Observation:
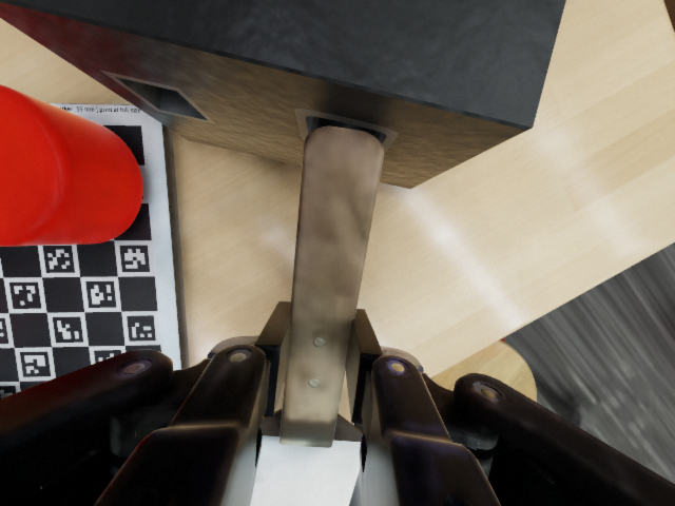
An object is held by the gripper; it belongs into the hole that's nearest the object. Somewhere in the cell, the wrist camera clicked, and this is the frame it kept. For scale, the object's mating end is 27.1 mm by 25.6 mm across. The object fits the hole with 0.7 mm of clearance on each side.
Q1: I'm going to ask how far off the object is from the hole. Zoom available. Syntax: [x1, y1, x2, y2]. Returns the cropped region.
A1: [150, 80, 550, 480]
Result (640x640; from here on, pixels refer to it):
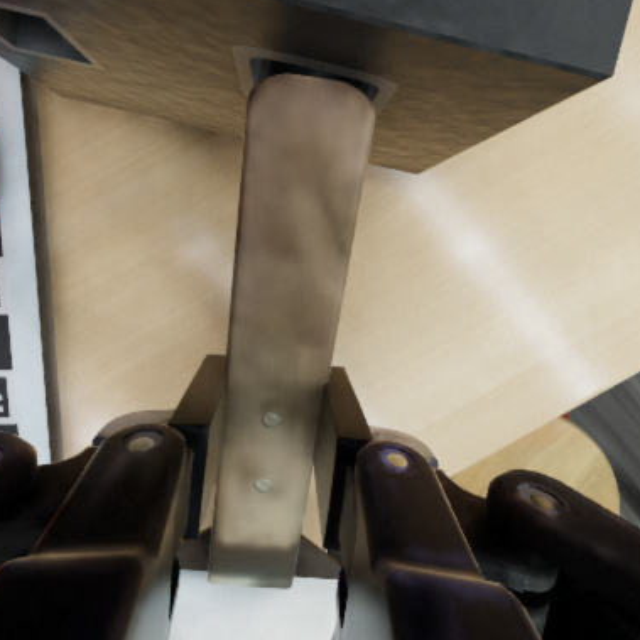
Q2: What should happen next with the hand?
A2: Swing the object's tail end 4° to the left, pivoting on its leading end. Shift the object 3.8 mm away from the viewer. Then slide it straight in.
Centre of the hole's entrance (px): (310, 98)
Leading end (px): (311, 98)
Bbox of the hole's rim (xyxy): [250, 57, 376, 125]
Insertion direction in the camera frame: [0.20, -0.98, -0.08]
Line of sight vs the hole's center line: 69°
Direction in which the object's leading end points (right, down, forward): [0.12, -0.99, -0.10]
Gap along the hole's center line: 1.4 mm
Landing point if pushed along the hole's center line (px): (312, 91)
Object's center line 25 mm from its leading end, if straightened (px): (289, 208)
